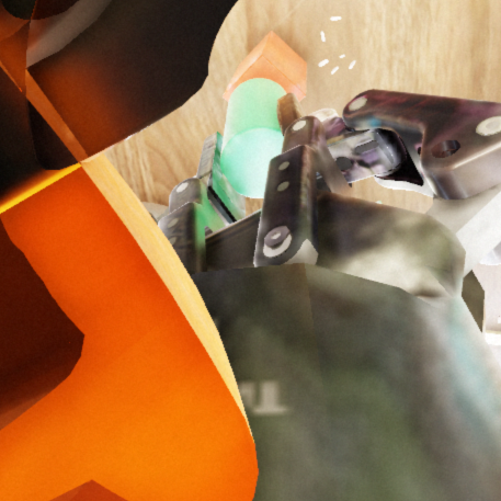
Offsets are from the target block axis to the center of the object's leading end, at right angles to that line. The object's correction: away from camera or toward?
Toward the camera.
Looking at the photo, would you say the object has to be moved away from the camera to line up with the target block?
No
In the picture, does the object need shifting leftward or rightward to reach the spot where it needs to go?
It needs shifting rightward.
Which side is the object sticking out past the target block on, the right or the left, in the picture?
left
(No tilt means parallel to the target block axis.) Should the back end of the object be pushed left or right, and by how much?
Left, 7°
